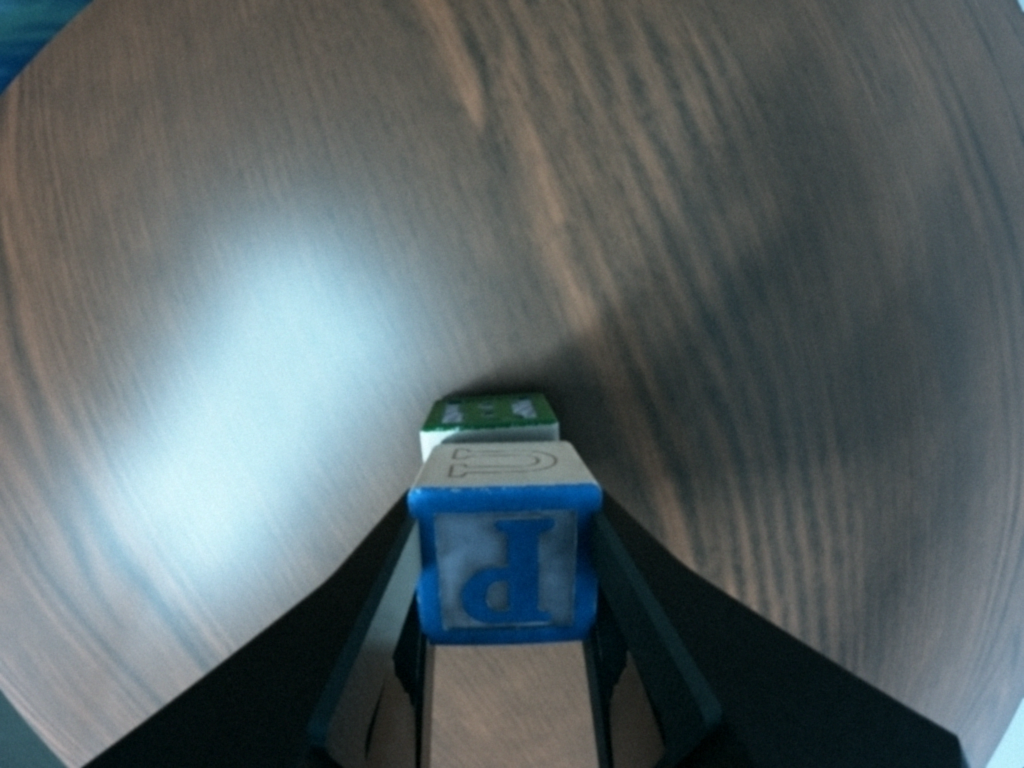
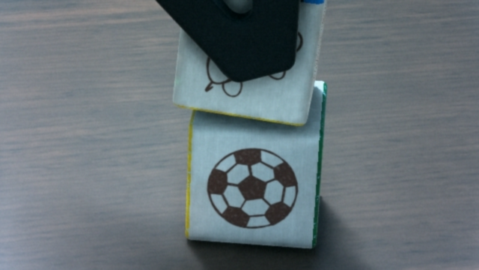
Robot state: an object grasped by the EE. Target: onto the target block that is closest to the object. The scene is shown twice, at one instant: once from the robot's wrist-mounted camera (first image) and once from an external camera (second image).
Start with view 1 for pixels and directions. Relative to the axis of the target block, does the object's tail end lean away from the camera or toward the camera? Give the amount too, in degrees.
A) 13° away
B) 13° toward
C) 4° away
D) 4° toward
D
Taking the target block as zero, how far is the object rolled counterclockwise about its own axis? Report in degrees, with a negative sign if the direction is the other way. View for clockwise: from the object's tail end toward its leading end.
-3
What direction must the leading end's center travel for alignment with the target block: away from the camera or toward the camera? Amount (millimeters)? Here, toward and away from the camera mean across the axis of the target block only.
toward, 3.4 mm
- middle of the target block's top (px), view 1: [493, 490]
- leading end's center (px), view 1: [502, 508]
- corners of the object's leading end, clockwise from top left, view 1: [430, 442], [572, 439], [569, 565], [438, 569]
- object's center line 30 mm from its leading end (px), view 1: [506, 573]
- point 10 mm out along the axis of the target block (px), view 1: [494, 509]
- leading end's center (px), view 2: [245, 91]
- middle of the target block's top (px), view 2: [260, 100]
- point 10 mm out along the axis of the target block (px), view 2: [262, 60]
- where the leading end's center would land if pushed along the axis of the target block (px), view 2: [245, 102]
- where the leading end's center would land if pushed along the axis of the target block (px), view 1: [502, 503]
